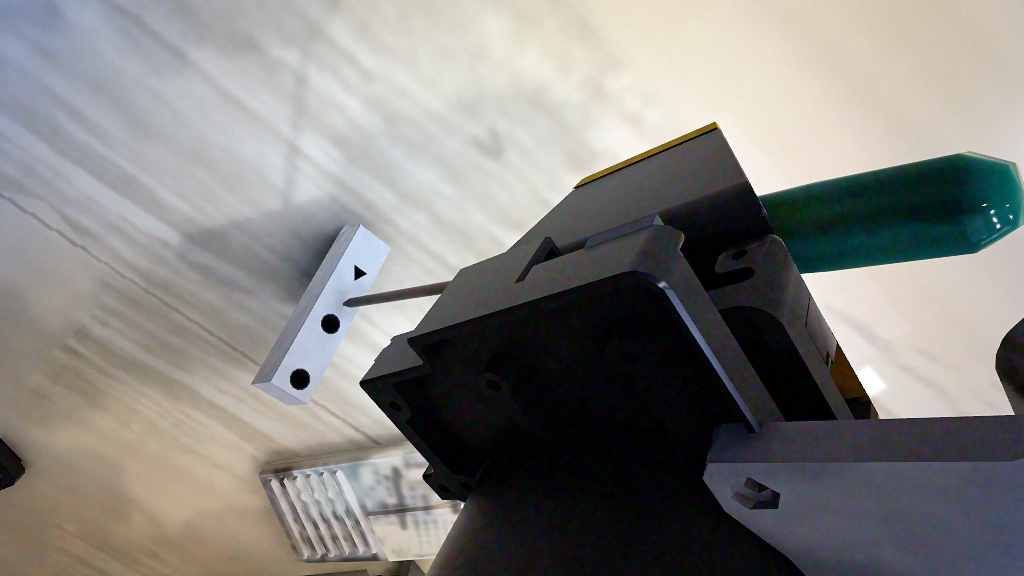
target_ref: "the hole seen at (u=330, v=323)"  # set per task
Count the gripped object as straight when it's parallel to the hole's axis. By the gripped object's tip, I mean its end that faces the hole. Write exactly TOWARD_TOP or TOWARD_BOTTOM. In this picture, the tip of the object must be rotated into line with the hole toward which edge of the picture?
TOWARD_BOTTOM
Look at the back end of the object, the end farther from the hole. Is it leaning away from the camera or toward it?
Toward it
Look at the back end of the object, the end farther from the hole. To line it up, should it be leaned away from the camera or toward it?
Away
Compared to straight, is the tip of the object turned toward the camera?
No
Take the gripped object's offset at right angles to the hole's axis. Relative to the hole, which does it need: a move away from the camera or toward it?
toward
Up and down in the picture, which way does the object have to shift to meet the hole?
Down
